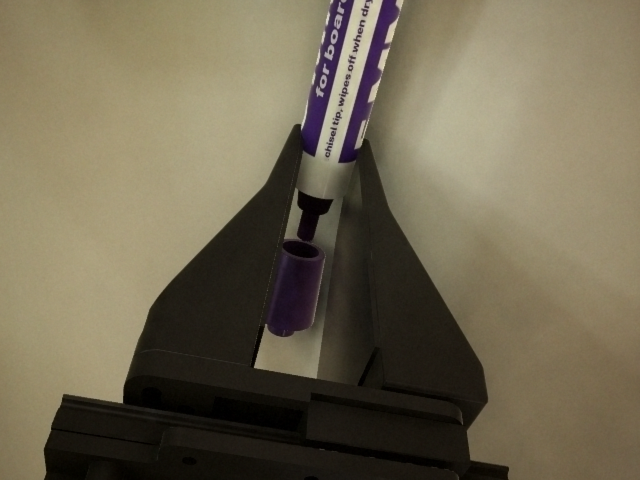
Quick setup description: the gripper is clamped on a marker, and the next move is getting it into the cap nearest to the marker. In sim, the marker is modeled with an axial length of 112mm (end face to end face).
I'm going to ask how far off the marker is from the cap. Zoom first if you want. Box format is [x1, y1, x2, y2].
[220, 120, 390, 290]
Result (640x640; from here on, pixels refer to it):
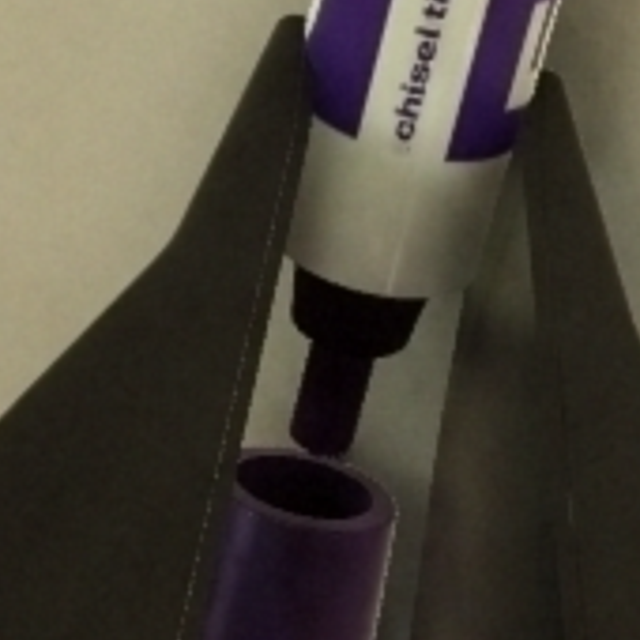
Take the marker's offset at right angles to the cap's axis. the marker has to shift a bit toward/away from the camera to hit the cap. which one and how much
away, 3.3 mm
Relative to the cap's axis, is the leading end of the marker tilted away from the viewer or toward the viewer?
away
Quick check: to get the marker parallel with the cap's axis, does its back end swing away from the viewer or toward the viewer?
away
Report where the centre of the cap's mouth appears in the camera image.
(303, 486)
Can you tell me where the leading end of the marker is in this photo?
(315, 457)
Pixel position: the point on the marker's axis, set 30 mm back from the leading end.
(406, 109)
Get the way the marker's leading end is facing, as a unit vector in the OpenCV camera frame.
[-0.23, 0.82, 0.52]
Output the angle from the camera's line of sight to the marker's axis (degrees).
58°
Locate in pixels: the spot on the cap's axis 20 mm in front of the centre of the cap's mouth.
(362, 250)
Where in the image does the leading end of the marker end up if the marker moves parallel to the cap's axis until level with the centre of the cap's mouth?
(303, 503)
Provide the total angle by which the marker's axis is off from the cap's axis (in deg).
10°
